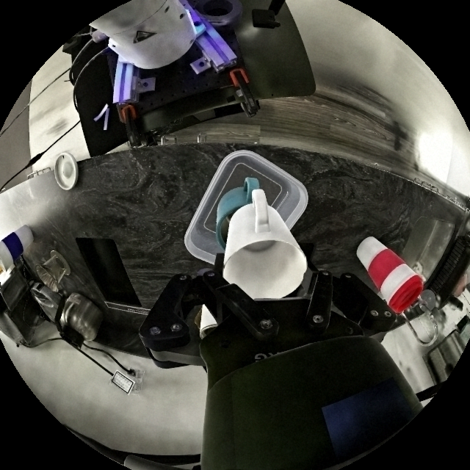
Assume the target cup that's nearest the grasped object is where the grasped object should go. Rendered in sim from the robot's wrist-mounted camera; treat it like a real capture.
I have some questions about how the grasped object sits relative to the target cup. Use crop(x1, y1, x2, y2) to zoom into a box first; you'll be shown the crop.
crop(170, 150, 340, 320)
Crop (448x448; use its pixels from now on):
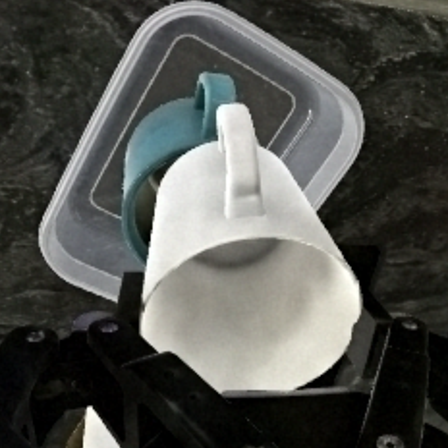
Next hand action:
Shift the grasped object 12.4 mm to the left and 12.0 mm further from the camera. Then slide it straight in.
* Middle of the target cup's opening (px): [204, 222]
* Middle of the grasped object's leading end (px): [227, 205]
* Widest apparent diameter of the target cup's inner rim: 150 px
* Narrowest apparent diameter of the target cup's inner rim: 129 px
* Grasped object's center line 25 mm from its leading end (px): [233, 234]
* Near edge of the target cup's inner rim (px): [187, 153]
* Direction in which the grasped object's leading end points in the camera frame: [0.00, -0.51, 0.86]
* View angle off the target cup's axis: 31°
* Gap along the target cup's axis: 10.3 mm
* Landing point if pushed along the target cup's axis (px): [224, 195]
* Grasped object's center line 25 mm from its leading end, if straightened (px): [235, 234]
